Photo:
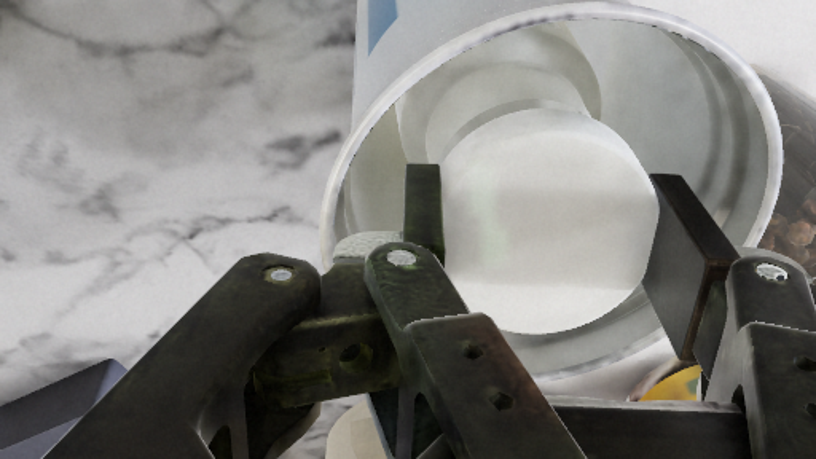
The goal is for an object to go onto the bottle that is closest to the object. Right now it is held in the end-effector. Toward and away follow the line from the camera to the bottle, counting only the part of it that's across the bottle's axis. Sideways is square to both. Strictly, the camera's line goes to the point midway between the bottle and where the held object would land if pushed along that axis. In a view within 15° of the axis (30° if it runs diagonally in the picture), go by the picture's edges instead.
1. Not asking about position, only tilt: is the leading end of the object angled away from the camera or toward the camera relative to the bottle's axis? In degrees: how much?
Away, 12.0°
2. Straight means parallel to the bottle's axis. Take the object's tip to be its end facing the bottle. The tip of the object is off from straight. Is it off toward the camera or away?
away
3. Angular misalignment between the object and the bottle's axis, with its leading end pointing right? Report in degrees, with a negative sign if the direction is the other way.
0.5
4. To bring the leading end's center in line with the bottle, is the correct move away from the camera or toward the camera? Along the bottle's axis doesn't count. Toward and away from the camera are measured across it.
Away
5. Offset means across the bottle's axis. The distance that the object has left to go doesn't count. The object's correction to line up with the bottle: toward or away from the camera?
Away
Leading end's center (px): (535, 211)
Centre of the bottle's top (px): (520, 175)
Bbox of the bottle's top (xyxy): [433, 99, 605, 242]
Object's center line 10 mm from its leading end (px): (543, 233)
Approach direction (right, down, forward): [-0.10, -0.63, 0.77]
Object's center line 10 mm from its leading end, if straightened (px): (546, 241)
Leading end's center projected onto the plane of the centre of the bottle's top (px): (518, 165)
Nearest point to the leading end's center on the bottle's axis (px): (537, 221)
